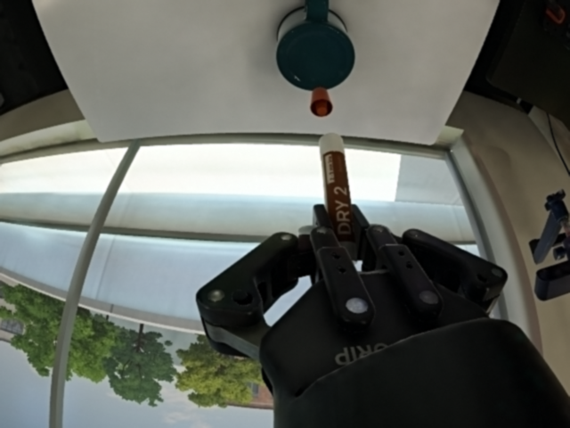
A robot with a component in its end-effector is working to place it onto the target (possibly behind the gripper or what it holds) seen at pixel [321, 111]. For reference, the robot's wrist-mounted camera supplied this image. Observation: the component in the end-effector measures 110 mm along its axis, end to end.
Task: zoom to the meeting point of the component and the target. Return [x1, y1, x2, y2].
[280, 90, 380, 190]
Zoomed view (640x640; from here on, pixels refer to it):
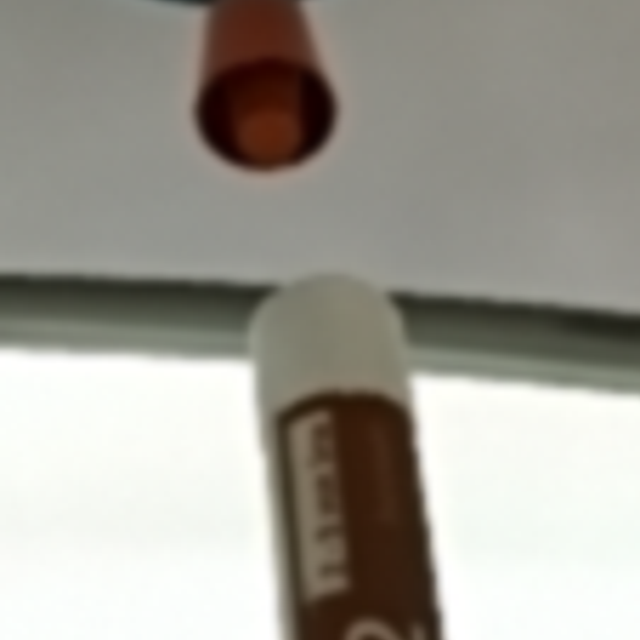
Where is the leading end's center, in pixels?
(324, 323)
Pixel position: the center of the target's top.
(269, 138)
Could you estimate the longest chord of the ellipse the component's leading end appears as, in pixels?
152
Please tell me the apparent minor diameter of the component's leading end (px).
99
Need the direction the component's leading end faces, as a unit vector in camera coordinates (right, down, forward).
[0.00, -0.91, 0.42]
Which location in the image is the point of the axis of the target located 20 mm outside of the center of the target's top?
(280, 232)
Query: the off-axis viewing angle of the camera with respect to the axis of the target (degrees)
35
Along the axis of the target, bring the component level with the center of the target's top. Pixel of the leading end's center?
(302, 156)
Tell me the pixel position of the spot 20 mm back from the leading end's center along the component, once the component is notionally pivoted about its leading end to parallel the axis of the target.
(339, 446)
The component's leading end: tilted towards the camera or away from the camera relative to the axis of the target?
Towards
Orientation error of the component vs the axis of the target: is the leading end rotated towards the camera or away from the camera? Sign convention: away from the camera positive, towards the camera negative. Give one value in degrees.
-8
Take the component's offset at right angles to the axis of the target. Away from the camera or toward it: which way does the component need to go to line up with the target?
toward
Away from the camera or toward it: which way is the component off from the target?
away
